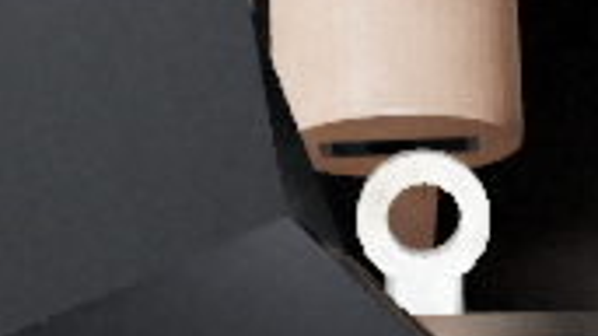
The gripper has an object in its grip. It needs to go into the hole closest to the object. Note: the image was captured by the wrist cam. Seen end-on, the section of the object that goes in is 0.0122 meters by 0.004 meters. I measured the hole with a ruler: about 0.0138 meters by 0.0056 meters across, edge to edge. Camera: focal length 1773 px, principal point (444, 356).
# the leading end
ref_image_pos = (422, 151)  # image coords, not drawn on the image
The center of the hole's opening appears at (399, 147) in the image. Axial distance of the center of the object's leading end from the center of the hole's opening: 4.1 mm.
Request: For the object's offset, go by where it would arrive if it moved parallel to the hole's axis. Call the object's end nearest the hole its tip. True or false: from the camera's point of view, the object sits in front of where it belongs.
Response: True
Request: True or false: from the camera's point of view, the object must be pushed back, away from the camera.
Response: True
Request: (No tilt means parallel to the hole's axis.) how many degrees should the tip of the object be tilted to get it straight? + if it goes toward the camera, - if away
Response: -21°
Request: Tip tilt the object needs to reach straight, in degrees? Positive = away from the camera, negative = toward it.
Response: +21°
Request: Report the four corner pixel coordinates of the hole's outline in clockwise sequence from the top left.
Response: (328, 143), (467, 137), (467, 151), (332, 157)
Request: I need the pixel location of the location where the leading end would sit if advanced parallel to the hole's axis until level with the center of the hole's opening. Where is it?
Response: (420, 108)
